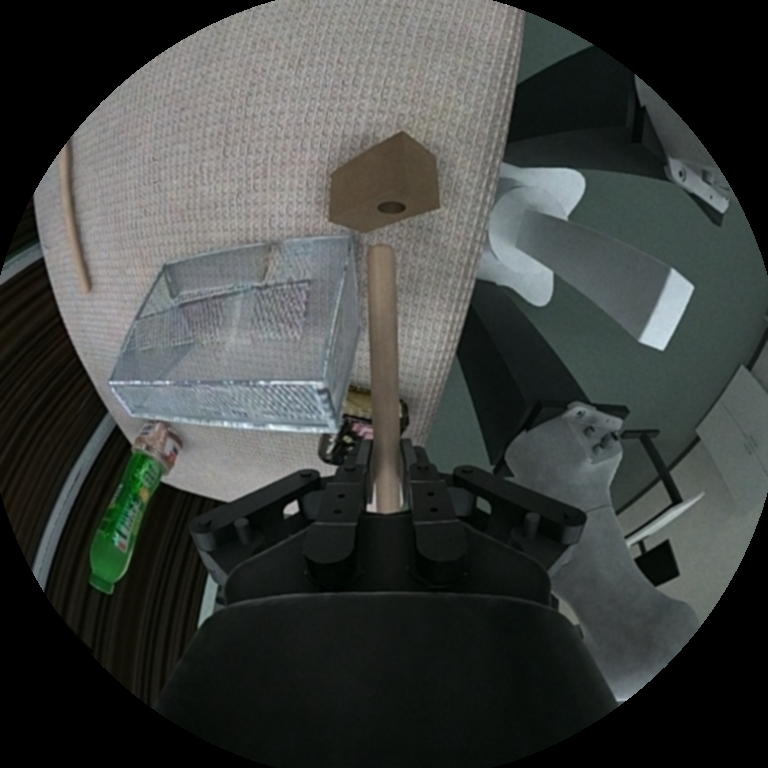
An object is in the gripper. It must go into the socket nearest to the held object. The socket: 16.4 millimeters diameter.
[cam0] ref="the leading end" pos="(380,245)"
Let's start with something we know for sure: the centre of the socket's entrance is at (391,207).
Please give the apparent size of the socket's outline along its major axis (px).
29
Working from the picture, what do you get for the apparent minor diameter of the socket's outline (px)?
13
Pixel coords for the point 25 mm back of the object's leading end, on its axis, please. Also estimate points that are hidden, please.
(382,289)
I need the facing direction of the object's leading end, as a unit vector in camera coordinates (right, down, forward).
[-0.03, -0.99, -0.14]
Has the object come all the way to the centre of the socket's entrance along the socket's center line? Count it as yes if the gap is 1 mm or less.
No
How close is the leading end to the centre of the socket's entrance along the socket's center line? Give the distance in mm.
26 mm
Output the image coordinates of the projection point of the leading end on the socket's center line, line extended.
(392,248)
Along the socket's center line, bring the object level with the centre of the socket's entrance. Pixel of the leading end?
(380,204)
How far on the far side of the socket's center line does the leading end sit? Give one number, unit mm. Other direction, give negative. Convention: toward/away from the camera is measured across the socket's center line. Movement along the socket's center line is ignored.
-5
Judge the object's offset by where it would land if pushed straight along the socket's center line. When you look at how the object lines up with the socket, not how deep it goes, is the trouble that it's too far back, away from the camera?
No
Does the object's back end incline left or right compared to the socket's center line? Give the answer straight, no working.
Right
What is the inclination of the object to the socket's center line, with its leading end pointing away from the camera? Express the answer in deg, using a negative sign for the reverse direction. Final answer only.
0
